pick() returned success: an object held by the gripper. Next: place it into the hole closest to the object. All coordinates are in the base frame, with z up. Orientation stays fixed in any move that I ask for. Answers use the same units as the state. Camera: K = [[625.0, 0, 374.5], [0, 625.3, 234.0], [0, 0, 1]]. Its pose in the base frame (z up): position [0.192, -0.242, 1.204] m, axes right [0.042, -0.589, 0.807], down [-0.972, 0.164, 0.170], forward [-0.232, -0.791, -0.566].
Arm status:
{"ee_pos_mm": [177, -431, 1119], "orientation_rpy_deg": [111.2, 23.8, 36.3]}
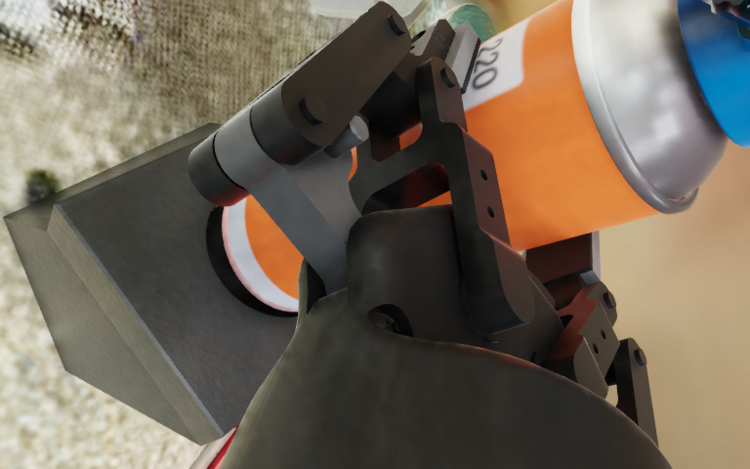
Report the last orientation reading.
[111.2, 23.8, 36.3]

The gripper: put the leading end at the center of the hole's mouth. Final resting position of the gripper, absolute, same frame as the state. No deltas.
[172, -433, 1113]

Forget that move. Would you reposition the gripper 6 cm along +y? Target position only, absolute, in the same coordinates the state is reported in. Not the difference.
[177, -371, 1119]
